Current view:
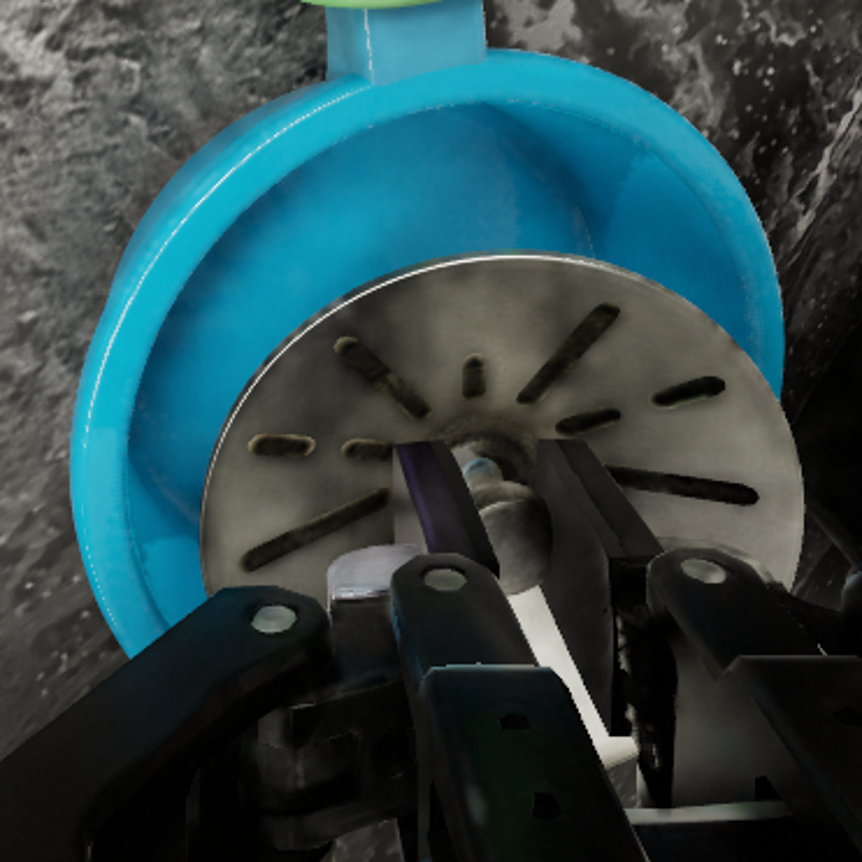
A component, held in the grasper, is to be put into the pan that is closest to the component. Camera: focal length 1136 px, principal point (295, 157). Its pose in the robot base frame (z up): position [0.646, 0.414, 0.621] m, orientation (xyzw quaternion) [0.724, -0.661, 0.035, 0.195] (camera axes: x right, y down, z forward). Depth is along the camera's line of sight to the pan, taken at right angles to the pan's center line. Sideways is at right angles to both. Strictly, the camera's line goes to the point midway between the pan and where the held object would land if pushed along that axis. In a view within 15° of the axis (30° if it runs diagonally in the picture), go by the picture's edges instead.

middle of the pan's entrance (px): (467, 438)
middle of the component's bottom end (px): (478, 471)
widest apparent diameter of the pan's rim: 696 px
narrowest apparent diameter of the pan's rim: 564 px
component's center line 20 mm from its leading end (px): (502, 547)
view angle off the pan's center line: 38°
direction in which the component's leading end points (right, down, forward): [-0.01, -0.25, 0.97]
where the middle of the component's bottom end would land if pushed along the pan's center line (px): (470, 462)
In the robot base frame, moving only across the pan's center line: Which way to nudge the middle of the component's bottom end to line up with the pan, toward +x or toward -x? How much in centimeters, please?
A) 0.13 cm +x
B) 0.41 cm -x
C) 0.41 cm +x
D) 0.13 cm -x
C
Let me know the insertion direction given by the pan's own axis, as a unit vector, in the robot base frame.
[0.00, 0.00, -1.00]
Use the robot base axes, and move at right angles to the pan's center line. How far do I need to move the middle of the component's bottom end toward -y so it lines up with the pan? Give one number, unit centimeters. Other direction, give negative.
-0.13
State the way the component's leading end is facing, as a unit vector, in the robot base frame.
[0.04, -0.30, -0.95]
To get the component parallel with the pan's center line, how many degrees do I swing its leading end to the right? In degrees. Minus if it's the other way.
-13
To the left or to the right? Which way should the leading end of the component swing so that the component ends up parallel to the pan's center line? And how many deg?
left, 13°
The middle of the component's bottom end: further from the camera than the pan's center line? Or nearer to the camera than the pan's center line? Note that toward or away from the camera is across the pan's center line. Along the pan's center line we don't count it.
further
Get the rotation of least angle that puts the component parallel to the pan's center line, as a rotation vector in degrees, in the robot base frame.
[17, 3, 0]
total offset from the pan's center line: 0.43 cm
